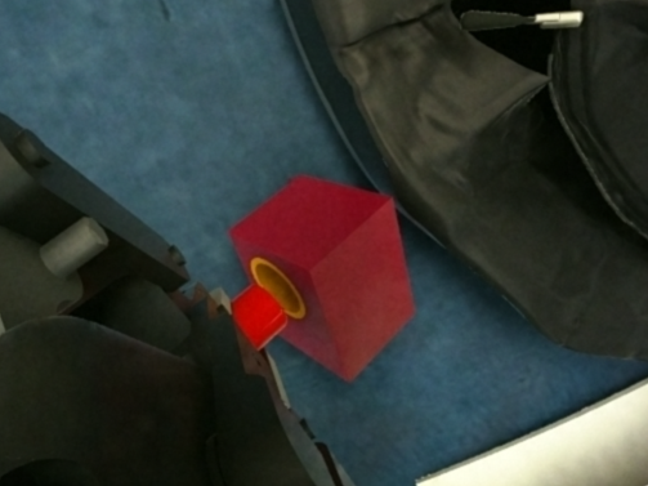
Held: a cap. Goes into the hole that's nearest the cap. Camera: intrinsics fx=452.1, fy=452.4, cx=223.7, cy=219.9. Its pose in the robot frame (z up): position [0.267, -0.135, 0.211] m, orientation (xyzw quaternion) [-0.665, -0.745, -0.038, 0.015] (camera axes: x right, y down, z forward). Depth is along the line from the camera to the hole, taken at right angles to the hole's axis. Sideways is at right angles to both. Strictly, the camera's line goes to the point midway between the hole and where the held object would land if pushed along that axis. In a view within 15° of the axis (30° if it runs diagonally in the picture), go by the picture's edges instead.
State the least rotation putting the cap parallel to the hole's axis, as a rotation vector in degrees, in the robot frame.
[-1, -1, 0]
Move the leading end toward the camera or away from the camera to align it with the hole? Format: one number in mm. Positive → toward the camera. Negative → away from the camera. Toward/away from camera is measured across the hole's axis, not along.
-10
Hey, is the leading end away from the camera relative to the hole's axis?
No
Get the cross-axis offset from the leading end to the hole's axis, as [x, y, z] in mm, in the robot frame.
[2.9, -2.1, -10.1]
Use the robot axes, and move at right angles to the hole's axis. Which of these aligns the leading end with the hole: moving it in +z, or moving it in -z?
-z
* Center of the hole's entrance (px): [276, 288]
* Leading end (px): [269, 303]
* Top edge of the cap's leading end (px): [252, 283]
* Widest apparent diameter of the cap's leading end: 53 px
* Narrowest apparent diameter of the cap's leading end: 16 px
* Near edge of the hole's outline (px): [285, 280]
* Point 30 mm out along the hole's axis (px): [214, 342]
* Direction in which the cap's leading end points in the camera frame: [0.75, -0.57, 0.34]
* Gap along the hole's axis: 10 mm
